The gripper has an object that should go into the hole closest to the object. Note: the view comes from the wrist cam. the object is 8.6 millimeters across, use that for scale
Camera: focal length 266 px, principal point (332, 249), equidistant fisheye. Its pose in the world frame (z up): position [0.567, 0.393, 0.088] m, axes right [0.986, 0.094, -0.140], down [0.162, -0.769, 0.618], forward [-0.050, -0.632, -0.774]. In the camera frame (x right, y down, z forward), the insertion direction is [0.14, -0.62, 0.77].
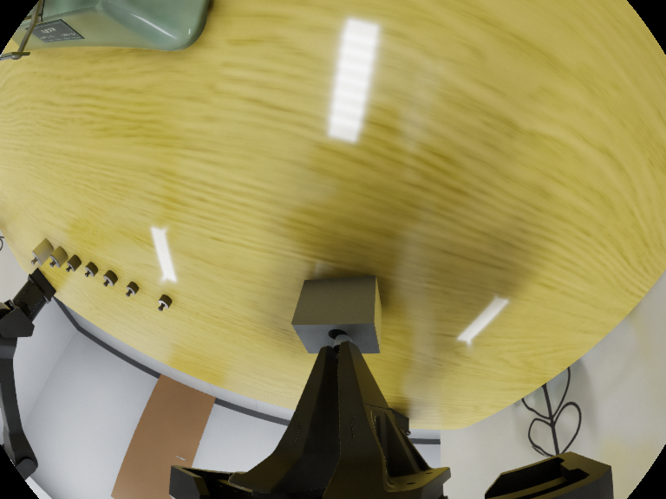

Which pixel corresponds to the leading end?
(343, 339)

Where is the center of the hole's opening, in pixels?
(337, 334)

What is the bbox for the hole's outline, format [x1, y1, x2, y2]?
[328, 329, 347, 340]

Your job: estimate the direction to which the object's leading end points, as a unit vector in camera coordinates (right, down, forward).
[0.18, -0.50, 0.85]

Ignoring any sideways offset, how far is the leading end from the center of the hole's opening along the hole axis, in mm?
1.9 mm

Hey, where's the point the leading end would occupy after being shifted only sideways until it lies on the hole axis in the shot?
(337, 337)

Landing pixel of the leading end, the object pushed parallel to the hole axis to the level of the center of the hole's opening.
(344, 336)

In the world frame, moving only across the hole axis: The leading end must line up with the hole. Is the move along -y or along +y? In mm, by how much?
0.6 mm +y

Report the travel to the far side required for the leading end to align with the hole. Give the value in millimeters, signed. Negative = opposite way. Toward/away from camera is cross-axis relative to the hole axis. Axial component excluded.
-0.7

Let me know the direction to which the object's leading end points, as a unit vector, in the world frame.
[0.05, -0.13, -0.99]

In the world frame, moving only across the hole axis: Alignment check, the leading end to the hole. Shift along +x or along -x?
-x

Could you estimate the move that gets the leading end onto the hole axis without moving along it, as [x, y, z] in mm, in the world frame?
[-3.5, 0.6, 0.0]
